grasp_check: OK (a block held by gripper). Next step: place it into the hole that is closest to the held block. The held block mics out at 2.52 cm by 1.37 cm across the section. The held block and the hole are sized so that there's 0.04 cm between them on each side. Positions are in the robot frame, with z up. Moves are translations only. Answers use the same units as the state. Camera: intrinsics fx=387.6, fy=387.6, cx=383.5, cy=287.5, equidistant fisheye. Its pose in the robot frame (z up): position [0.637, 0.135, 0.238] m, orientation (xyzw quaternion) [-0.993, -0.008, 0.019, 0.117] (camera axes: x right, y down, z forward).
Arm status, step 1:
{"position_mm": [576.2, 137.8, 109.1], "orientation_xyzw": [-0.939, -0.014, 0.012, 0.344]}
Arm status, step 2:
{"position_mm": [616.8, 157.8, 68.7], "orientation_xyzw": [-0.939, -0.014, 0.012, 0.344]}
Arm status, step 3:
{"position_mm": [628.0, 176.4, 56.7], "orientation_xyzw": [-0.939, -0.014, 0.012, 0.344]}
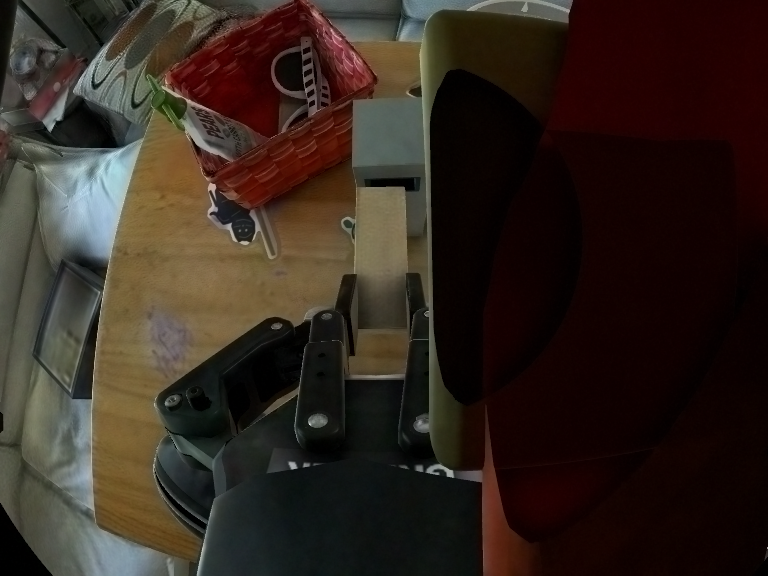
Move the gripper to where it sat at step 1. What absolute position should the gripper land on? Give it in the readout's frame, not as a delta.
[576.2, 137.8, 109.1]
